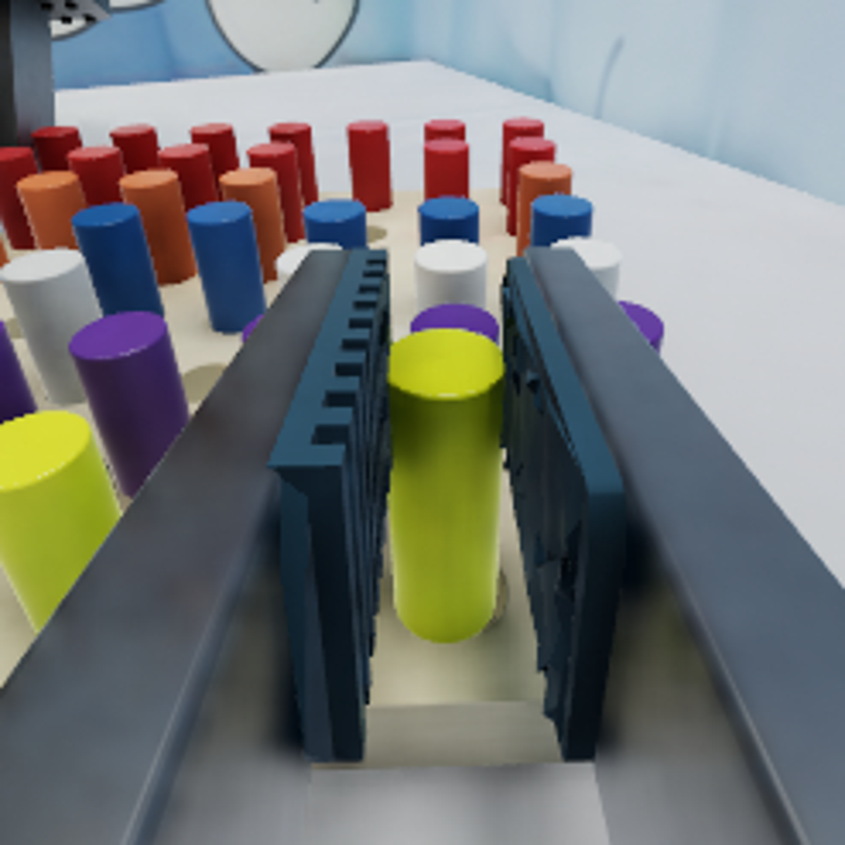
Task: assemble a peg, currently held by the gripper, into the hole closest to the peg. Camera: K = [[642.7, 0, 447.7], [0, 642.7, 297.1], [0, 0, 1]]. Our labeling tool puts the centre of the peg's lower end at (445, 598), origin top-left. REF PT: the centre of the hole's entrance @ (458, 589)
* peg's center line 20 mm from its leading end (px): (444, 492)
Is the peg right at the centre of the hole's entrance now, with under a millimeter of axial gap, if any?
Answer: yes
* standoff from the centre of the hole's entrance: 0.4 mm
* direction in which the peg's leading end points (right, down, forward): [0.00, 0.89, 0.46]
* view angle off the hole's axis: 37°
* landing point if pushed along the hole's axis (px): (445, 600)
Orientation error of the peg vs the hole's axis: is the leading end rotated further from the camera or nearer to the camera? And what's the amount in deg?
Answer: 1° nearer
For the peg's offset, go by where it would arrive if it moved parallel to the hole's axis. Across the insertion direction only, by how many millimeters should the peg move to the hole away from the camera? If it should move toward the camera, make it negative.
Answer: +1.8 mm
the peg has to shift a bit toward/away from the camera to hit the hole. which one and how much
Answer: away, 1.8 mm
